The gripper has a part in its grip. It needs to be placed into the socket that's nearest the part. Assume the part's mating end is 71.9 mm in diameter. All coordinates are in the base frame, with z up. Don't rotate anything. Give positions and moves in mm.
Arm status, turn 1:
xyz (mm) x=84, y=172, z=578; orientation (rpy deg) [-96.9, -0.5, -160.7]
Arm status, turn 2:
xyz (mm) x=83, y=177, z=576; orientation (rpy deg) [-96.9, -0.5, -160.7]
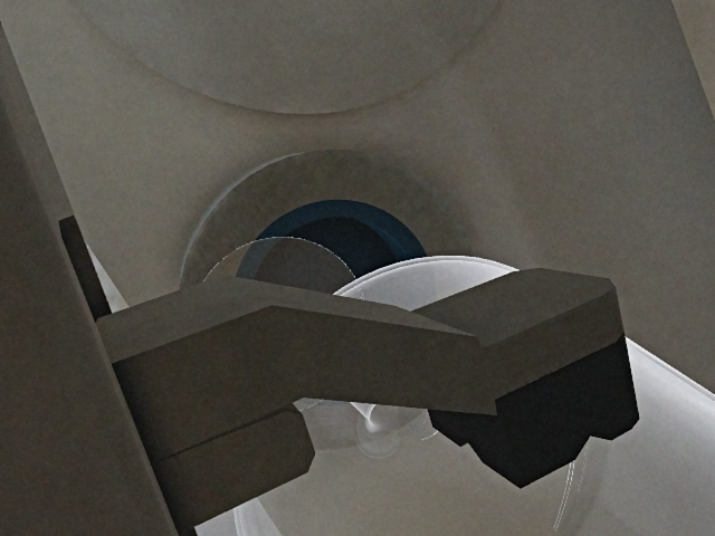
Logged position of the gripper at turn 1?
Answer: x=84, y=172, z=578
